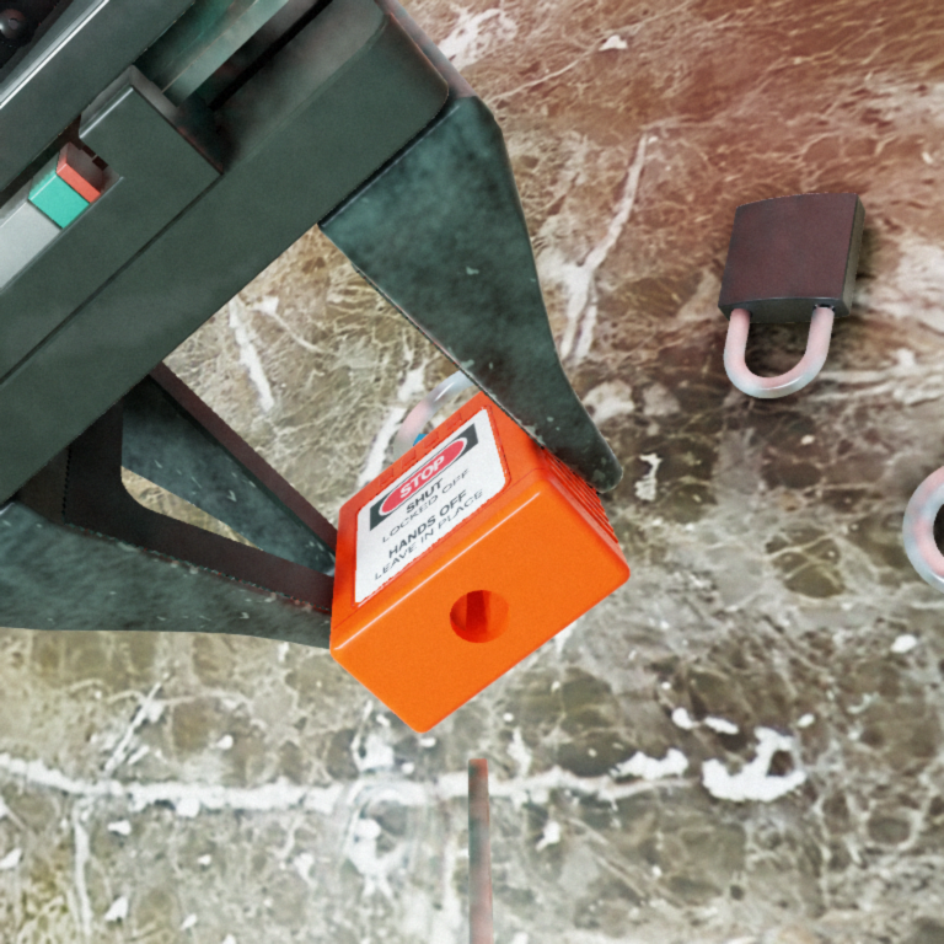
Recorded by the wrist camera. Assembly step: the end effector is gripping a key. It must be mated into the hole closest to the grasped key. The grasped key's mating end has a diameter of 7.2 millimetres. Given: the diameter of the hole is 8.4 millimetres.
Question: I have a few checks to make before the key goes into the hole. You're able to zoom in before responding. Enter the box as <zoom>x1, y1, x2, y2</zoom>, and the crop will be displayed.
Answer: <zoom>140, 404, 680, 944</zoom>
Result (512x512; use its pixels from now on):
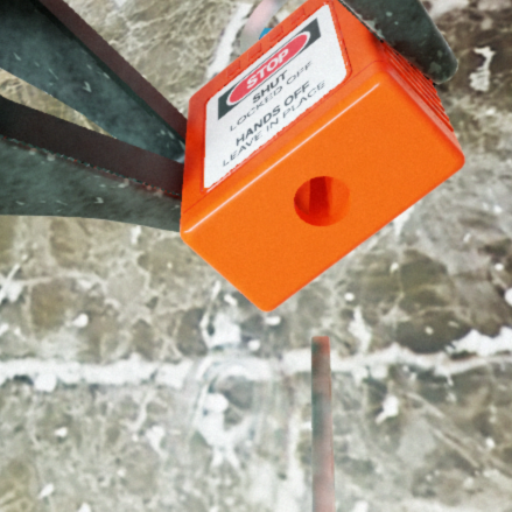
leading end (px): [320, 344]
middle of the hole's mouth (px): [322, 201]
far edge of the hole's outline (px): [326, 226]
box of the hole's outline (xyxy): [294, 176, 351, 226]
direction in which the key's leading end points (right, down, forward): [-0.01, -0.43, 0.90]
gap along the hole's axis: 28.3 mm
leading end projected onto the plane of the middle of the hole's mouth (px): [302, 216]
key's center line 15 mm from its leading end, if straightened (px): [333, 437]
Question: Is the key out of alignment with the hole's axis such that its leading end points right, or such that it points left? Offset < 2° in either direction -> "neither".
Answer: right
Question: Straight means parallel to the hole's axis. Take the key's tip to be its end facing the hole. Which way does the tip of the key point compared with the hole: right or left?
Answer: Right
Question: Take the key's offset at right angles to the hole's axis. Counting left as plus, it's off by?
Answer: 3.2 mm
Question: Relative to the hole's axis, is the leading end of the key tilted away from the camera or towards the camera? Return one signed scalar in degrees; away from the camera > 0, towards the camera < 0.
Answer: -0.9
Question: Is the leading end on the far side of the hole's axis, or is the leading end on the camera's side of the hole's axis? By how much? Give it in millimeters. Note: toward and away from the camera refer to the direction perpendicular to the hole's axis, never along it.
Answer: 1.9 mm to the far side
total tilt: 4.7°
